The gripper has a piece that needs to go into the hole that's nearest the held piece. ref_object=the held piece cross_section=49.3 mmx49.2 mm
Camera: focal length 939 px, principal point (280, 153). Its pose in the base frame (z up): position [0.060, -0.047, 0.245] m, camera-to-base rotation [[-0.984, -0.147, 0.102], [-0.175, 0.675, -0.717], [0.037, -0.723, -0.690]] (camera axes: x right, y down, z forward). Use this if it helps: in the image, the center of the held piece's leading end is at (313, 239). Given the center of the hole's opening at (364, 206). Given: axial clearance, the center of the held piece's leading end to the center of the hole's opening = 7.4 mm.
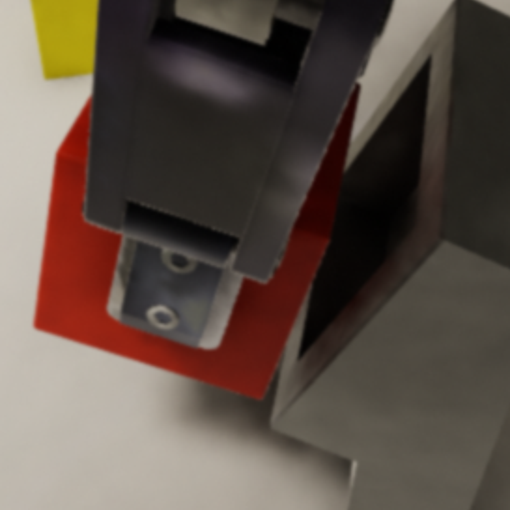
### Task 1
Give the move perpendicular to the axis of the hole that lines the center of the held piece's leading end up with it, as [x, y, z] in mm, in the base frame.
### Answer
[-2.6, -8.0, 6.5]

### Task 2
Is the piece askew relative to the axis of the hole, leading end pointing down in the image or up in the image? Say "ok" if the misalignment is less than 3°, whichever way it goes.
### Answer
up

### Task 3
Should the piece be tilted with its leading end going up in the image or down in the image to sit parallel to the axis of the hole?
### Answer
down

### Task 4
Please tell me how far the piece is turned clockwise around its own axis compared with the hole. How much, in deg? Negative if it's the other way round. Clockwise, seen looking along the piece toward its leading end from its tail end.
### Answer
-4.9

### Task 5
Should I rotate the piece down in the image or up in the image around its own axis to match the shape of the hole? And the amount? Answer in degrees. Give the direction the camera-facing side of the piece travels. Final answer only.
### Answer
4.9° down

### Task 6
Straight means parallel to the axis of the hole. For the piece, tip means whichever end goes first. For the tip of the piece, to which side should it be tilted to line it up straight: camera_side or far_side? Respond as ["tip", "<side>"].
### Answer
["tip", "far_side"]

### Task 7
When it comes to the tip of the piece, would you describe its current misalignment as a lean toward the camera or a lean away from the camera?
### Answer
Toward

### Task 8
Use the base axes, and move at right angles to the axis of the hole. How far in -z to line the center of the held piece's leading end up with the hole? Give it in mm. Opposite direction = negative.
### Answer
-7

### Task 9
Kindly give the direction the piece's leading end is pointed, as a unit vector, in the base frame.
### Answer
[-0.98, 0.03, -0.20]

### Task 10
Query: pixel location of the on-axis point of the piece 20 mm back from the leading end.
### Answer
(221, 210)

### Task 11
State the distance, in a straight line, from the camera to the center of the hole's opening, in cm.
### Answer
19.8 cm

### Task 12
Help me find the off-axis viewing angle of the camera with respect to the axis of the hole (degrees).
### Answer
74.9

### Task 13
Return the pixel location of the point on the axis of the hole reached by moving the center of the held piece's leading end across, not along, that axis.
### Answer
(333, 192)

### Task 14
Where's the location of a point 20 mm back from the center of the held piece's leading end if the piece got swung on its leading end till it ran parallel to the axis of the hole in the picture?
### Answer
(225, 201)

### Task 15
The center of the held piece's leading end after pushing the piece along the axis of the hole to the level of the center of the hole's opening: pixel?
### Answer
(345, 253)
